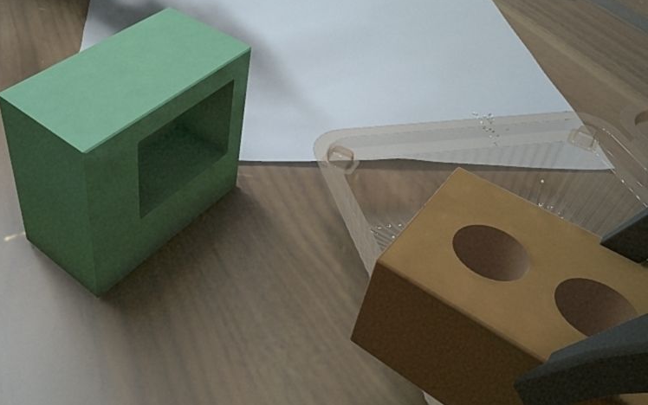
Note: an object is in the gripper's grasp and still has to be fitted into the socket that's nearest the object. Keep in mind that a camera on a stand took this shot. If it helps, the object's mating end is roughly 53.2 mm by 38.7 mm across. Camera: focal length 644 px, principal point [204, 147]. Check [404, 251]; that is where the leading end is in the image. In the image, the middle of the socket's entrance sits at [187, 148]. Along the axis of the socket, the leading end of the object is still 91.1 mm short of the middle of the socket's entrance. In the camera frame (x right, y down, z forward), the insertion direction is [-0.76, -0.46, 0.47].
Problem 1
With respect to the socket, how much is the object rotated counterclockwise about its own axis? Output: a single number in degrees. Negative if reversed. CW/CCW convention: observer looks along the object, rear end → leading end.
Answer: -1

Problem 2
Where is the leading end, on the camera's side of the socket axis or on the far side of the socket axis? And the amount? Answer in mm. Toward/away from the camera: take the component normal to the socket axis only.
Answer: Camera's side, 9.7 mm

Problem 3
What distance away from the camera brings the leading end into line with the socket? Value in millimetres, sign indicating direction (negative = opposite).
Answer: 9.7

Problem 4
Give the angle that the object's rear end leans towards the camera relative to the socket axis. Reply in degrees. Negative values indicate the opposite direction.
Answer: 1

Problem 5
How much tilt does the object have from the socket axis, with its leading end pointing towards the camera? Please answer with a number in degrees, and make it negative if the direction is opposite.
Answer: -1

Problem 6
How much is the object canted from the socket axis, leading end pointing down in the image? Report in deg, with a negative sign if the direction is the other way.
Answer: 0

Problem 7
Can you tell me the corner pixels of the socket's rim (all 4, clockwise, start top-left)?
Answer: [137, 142], [234, 78], [227, 153], [139, 220]

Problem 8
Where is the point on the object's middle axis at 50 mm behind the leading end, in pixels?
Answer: [567, 347]

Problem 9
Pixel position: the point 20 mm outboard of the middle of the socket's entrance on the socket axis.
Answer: [226, 172]

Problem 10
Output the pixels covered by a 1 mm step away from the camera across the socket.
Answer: 1.2

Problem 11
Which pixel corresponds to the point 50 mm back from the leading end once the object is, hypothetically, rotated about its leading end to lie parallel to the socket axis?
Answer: [566, 347]

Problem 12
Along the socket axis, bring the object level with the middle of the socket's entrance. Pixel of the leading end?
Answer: [187, 124]
